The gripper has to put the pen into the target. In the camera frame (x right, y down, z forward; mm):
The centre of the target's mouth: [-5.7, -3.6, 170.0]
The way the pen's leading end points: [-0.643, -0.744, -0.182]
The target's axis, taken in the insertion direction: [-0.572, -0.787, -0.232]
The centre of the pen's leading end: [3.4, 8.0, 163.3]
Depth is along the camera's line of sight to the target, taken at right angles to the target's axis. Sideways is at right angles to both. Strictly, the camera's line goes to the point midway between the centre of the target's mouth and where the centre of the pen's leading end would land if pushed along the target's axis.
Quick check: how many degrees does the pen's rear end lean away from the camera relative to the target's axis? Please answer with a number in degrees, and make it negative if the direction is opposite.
-3.0

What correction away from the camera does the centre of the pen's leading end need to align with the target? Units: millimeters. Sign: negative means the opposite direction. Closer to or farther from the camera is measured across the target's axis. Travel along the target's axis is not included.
10

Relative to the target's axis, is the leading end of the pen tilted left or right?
Left
